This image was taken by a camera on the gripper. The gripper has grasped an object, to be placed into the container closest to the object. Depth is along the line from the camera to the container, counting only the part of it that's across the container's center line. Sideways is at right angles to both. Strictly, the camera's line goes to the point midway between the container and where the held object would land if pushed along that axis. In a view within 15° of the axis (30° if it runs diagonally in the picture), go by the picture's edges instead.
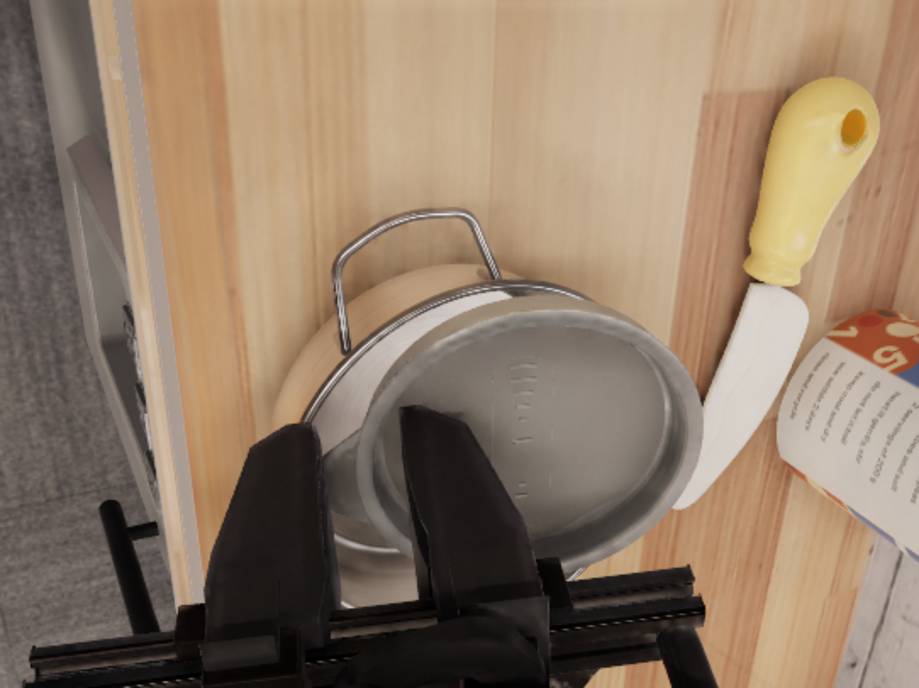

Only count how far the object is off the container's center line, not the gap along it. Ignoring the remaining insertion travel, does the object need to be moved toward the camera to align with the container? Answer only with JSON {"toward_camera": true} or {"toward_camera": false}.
{"toward_camera": false}

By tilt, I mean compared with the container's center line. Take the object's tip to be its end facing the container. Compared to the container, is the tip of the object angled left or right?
Right.

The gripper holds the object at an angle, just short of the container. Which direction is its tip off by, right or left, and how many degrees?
Right, 19.5 degrees

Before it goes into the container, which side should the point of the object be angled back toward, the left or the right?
It should be angled back toward the left.
